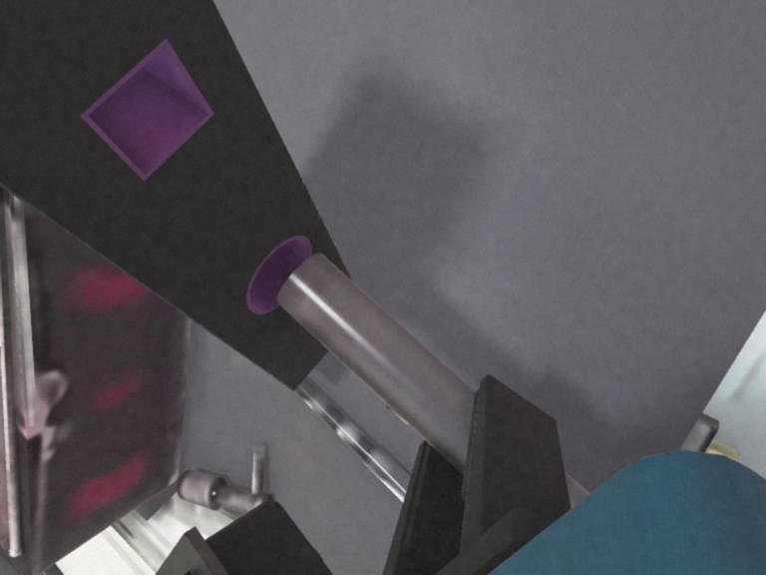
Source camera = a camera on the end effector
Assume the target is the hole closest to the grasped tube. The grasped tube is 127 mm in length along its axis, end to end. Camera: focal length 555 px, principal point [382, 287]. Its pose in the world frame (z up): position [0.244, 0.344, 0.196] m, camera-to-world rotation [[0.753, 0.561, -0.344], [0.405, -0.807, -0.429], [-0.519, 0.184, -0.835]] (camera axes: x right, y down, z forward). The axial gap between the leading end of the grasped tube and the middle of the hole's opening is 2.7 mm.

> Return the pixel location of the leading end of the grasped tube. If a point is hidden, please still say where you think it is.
[296, 275]
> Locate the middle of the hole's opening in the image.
[281, 275]
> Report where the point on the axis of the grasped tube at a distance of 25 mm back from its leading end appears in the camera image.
[356, 330]
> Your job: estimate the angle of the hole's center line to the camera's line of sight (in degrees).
61°
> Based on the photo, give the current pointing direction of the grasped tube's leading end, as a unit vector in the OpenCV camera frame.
[-0.74, -0.65, 0.16]
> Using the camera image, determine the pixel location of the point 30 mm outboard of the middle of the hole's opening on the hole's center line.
[353, 334]
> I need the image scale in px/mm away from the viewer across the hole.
1.6
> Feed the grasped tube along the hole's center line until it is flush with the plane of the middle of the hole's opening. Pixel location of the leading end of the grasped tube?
[290, 270]
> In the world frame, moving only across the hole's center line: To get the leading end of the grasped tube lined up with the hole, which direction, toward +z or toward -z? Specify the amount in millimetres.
+z, 3.9 mm
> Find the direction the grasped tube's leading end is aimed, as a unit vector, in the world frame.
[-0.98, 0.16, 0.13]
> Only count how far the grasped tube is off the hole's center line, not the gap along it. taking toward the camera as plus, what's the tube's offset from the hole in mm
-2.7 mm
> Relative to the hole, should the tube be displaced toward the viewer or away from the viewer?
Toward the viewer
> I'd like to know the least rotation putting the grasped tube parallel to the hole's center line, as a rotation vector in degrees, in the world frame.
[0, -7, 9]
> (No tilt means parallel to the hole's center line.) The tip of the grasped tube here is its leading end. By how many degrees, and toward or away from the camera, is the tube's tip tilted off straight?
11 degrees, toward the camera.
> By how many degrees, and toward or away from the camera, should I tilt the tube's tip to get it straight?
11 degrees, away from the camera.
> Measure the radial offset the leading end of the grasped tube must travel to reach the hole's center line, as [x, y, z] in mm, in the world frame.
[0.0, -1.1, 3.9]
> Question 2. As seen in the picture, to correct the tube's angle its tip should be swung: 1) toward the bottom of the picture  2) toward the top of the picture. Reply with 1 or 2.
1
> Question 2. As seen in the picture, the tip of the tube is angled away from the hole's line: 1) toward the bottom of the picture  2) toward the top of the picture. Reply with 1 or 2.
2
